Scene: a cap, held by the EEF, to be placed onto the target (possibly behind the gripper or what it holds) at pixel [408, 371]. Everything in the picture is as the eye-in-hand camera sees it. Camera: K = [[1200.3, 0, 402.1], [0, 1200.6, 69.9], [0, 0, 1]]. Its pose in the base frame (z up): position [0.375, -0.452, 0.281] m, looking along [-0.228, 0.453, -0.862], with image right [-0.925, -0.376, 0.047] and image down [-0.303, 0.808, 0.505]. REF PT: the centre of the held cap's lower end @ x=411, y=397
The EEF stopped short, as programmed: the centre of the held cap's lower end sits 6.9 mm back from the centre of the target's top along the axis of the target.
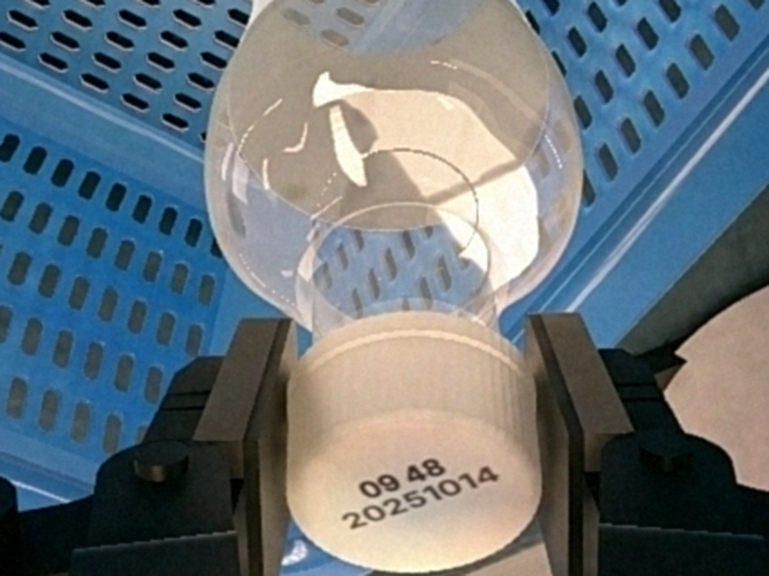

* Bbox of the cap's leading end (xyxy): [286, 309, 534, 475]
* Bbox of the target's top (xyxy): [311, 297, 503, 440]
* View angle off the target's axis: 44.5 degrees
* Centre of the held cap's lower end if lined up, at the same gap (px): x=411, y=412
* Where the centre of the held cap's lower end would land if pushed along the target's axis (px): x=408, y=357

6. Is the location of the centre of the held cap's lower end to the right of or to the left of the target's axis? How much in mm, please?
0.1 mm right

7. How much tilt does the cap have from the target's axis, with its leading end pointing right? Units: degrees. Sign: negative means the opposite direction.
1.7

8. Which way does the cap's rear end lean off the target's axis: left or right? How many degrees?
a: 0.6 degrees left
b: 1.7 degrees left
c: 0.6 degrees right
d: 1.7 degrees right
b

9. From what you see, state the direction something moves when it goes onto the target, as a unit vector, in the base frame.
[0.00, 0.00, -1.00]

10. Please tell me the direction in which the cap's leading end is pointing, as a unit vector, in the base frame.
[0.01, -0.08, -1.00]

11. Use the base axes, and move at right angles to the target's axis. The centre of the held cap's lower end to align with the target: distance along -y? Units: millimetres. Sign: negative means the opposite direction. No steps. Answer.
-2.3

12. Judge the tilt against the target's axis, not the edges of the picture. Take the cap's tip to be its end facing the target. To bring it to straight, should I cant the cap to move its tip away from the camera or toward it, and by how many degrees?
Tip away from the camera, 4.5°

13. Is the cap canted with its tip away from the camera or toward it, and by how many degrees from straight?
Tip toward the camera, 4.5°

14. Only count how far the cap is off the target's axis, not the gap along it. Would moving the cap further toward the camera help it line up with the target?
No

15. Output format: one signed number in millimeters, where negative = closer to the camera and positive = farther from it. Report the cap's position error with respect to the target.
-2.5
